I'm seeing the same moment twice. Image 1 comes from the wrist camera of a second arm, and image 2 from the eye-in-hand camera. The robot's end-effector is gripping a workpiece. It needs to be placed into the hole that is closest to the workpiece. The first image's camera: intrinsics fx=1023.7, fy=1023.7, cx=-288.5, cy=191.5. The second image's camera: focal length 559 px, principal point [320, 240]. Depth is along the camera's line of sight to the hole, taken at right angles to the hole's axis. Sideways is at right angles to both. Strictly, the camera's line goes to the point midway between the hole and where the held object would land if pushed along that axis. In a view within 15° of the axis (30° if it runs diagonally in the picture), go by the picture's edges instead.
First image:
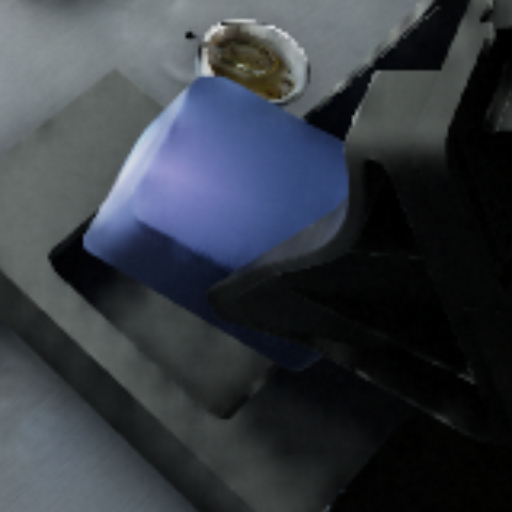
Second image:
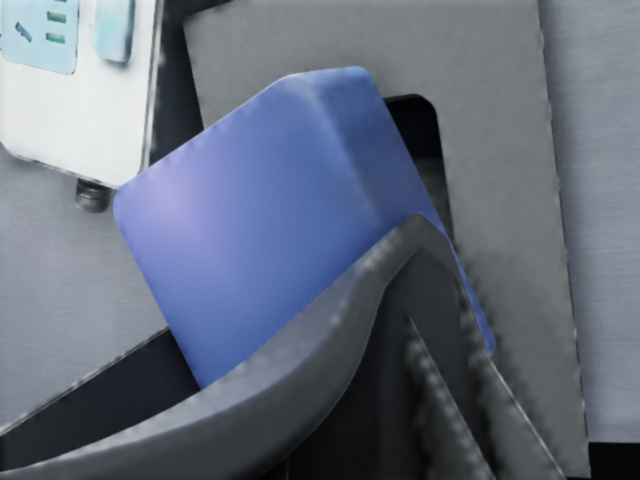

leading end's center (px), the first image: [219, 242]
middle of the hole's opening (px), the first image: [182, 287]
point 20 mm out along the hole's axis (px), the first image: [210, 260]
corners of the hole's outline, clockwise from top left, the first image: [40, 258], [148, 167], [327, 317], [222, 427]
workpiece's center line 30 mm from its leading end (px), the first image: [267, 203]
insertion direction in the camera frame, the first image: [-0.05, 0.51, 0.86]
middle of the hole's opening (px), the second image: [351, 238]
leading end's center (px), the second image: [337, 247]
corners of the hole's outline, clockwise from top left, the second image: [241, 128], [433, 87], [471, 357], [286, 359]
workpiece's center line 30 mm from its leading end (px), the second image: [277, 288]
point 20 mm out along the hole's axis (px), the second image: [325, 254]
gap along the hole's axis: 23.3 mm
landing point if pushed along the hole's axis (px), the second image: [366, 229]
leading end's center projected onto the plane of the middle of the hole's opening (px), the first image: [186, 274]

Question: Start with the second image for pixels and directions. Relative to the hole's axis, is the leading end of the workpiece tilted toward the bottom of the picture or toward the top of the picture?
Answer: up

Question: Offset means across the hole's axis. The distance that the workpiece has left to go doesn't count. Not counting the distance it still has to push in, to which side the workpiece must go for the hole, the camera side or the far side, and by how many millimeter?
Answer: To the far side, 5.5 mm.

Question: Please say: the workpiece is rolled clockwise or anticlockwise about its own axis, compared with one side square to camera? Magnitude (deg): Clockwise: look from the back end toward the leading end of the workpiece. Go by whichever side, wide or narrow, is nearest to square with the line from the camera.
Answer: clockwise, 10°

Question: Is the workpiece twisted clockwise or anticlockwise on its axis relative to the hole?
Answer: anticlockwise

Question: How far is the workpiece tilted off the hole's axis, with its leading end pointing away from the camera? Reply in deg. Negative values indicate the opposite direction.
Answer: -6

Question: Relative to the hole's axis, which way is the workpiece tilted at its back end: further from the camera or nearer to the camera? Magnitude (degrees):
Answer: further, 6°
